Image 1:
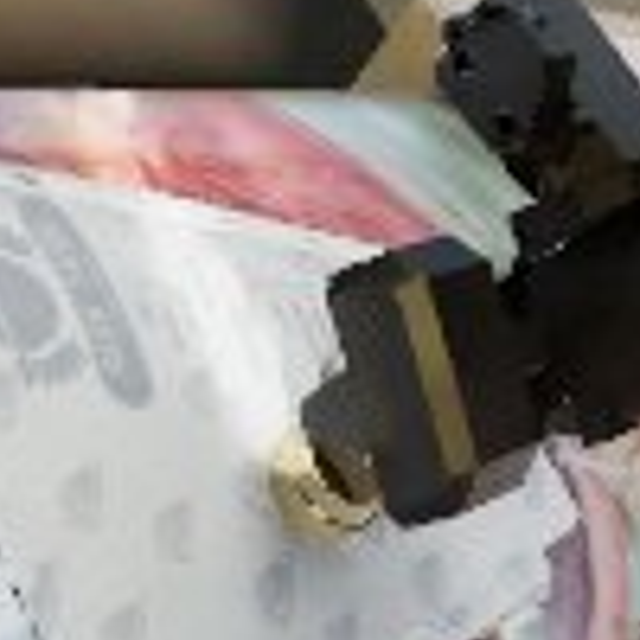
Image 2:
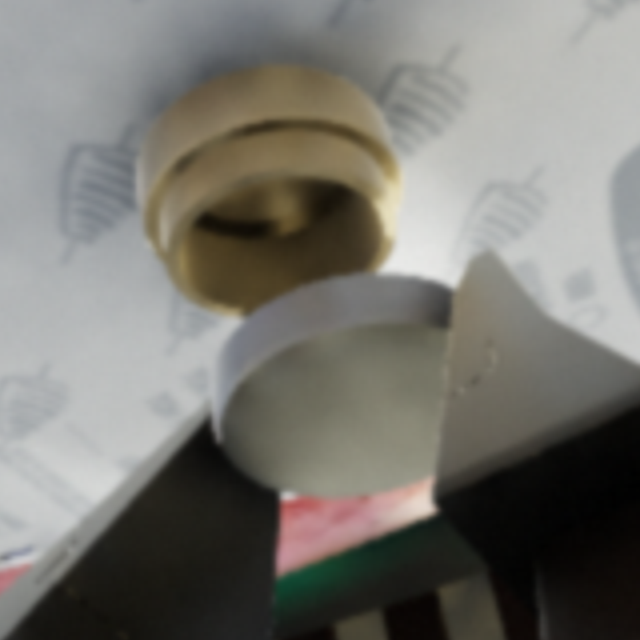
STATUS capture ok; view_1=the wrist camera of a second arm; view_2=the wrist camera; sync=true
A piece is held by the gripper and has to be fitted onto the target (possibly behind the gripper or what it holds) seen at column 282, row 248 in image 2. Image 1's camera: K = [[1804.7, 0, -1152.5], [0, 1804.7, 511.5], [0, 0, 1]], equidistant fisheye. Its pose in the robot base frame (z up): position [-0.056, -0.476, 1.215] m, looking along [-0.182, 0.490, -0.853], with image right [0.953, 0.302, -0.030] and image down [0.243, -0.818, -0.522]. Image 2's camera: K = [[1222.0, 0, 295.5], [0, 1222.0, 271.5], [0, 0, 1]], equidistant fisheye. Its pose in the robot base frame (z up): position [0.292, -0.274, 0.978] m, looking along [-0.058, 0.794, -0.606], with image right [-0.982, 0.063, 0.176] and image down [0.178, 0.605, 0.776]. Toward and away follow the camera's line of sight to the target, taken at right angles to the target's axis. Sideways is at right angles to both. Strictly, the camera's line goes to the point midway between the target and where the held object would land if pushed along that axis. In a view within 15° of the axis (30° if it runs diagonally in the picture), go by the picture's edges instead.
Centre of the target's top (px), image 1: (345, 463)
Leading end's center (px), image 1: (366, 409)
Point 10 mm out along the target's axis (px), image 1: (363, 444)
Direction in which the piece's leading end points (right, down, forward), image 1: [0.01, 0.43, 0.90]
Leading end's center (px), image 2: (355, 371)
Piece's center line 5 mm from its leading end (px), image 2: (361, 400)
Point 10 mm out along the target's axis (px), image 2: (294, 304)
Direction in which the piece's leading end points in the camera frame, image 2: [-0.12, -0.72, 0.68]
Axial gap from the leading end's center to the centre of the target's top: 20.6 mm
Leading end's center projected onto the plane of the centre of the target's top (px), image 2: (326, 254)
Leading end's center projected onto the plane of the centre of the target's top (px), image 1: (328, 449)

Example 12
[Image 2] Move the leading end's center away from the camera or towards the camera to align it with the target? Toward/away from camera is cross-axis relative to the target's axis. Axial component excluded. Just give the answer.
Towards

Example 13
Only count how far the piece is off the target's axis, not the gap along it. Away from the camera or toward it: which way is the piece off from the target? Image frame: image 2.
away

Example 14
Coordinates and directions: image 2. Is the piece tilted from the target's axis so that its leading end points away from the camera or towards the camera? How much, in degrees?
Away, 6°

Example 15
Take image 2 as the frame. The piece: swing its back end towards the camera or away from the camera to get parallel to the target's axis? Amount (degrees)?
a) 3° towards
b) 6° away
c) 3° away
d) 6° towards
b

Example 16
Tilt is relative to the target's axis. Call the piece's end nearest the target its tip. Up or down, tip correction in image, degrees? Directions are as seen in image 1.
Down 6°

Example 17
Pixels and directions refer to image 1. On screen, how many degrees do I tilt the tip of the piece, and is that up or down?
6°, down
